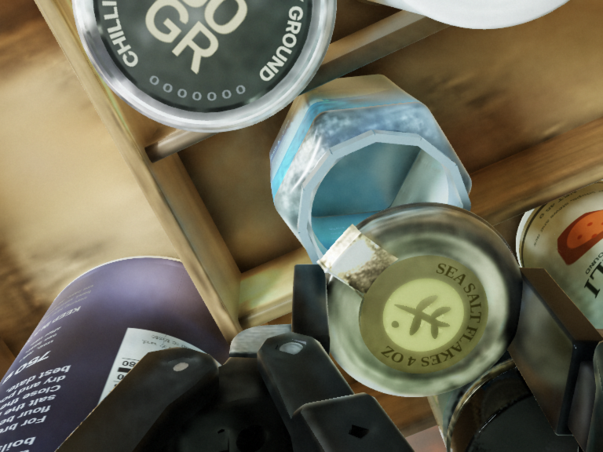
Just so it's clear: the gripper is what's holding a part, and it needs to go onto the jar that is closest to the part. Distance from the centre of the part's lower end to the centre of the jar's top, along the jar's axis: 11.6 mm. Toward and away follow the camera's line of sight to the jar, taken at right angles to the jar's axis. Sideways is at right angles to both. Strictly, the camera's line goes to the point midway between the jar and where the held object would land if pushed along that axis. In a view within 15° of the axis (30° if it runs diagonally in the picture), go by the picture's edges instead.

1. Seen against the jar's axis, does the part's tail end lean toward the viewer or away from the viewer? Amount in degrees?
1 degree toward
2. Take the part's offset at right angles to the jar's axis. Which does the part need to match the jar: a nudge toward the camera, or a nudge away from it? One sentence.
It needs a nudge toward the camera.
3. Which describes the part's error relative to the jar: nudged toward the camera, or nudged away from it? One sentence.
It's nudged away from the camera.
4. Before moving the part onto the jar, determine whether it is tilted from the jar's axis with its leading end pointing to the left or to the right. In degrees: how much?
1 degree right
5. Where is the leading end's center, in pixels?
[417, 298]
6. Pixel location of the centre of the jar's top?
[384, 219]
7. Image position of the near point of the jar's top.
[348, 143]
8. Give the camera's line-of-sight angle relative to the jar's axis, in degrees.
22
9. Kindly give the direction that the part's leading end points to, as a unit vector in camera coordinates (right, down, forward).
[-0.04, -0.34, 0.94]
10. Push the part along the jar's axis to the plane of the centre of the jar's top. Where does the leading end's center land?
[407, 278]
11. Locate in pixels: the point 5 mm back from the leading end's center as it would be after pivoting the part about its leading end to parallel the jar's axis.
[422, 308]
